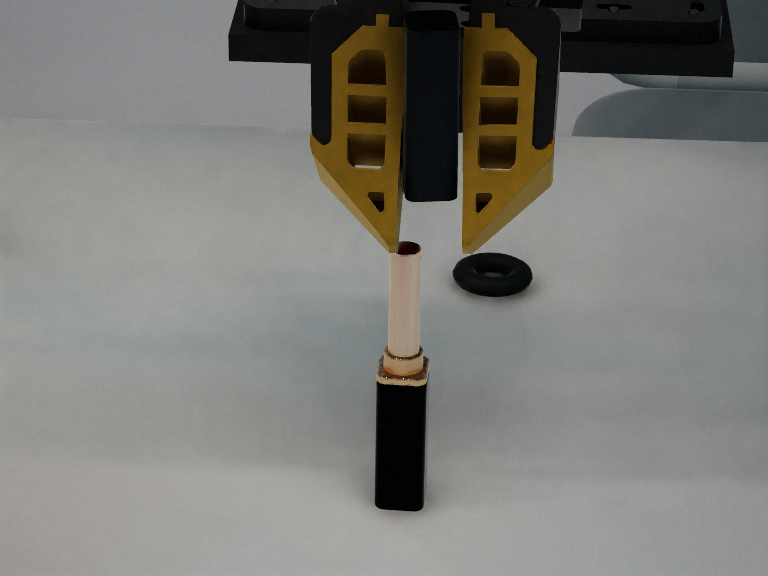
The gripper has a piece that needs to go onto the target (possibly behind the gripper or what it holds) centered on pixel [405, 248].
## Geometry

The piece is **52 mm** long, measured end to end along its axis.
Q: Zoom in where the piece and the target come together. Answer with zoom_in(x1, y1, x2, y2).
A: zoom_in(310, 60, 540, 290)
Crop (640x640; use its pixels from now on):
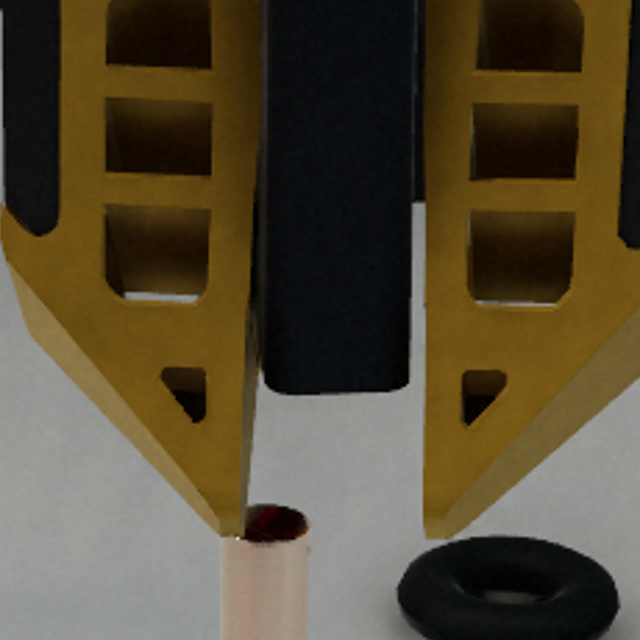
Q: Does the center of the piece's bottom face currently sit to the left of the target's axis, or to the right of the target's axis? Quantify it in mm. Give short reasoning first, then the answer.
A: Leading end at (333, 360), target at (266, 523)
Gap along the axis ≈ 17.6 mm
Pushed straight on, it lands at (329, 516)
Its miss has a component of 63.0 px to the right
Scale that way ≈ 9.74 px/mm
Offset = 63.0 / 9.74 = 6.5 mm
So: 6.5 mm right
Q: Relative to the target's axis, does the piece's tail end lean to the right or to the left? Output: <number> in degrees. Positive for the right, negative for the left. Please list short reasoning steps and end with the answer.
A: Leading end at (333, 360)
30 mm back along its center line: (336, 92)
If it were straight, that would be at (339, 89)
The difference has a component of 3.6 px to the left
At about 10.02 px/mm, that's 3.6 / 10.02 = 0.4 mm
Its tail end leans asin(0.4 / 30) = 1° that way, so its leading end points to the right
So: -1
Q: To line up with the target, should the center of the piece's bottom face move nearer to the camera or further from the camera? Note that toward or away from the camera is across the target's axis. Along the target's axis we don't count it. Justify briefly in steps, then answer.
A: Leading end at (333, 360), target at (266, 523)
Gap along the axis ≈ 17.6 mm
Pushed straight on, it lands at (329, 516)
Its miss has a component of 8.6 px further from the camera
Scale that way ≈ 4.33 px/mm
Offset = 8.6 / 4.33 = 2.0 mm
So: nearer
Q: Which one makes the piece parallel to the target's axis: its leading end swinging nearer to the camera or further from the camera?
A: nearer
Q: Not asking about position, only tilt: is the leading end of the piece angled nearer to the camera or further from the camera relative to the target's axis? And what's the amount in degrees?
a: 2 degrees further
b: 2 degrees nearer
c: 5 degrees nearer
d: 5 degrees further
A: a
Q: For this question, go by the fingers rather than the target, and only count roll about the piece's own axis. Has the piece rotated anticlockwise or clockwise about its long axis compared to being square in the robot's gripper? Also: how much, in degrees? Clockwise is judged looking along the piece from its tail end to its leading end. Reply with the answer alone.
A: 9 degrees anticlockwise
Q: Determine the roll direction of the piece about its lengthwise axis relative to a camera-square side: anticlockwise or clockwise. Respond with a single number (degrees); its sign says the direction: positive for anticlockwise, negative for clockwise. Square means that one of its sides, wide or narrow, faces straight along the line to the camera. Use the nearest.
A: 6
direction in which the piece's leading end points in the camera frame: [0.00, 0.87, 0.48]
